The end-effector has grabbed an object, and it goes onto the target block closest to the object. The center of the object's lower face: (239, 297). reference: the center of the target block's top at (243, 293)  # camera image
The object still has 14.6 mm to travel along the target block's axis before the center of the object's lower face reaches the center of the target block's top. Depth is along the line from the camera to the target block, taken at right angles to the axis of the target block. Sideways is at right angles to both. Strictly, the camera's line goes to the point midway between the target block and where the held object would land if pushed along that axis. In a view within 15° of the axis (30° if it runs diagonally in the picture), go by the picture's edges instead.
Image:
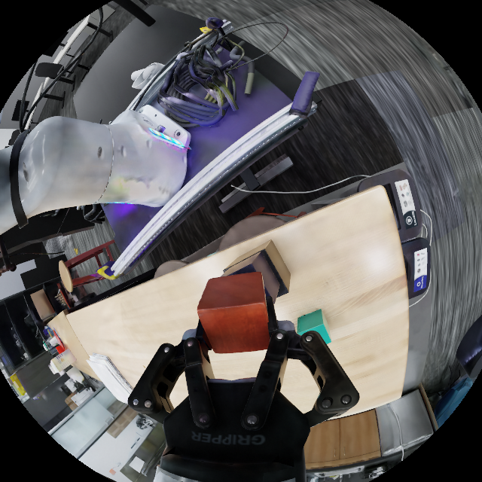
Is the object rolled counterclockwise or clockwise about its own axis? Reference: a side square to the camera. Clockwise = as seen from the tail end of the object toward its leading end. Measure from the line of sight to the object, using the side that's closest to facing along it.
counterclockwise
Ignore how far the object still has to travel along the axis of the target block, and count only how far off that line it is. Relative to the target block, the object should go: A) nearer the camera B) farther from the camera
B
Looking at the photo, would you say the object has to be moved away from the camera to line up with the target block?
Yes
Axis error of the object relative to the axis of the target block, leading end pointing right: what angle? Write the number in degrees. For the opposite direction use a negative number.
-15
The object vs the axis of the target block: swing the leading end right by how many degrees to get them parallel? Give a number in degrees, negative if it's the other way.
+15
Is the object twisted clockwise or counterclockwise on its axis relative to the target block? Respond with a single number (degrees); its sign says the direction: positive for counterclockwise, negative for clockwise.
-21
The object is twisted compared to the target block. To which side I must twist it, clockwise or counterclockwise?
Counterclockwise
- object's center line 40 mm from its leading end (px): (237, 324)
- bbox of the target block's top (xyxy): [213, 263, 275, 318]
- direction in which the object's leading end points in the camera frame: [0.04, -0.29, 0.95]
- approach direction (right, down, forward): [0.29, -0.19, 0.94]
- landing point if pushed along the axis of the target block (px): (243, 290)
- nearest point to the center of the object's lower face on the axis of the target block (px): (239, 299)
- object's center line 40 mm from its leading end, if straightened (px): (224, 319)
